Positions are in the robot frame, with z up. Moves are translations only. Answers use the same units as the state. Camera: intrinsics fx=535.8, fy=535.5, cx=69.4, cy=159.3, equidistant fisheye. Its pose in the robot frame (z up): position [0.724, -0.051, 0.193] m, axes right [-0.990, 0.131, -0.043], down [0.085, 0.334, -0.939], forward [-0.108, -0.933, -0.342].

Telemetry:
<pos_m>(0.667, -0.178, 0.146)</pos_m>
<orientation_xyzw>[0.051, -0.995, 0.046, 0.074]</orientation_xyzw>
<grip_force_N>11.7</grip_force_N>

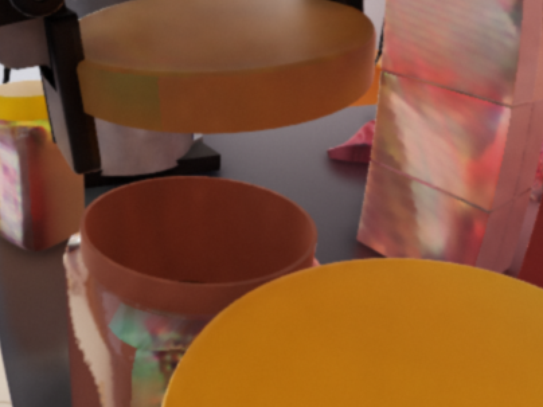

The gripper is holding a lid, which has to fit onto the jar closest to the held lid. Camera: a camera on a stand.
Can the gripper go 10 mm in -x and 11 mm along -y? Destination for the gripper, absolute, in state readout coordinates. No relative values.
(0.657, -0.189, 0.146)

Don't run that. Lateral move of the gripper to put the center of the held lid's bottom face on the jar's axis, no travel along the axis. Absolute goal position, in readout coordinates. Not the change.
(0.664, -0.193, 0.146)
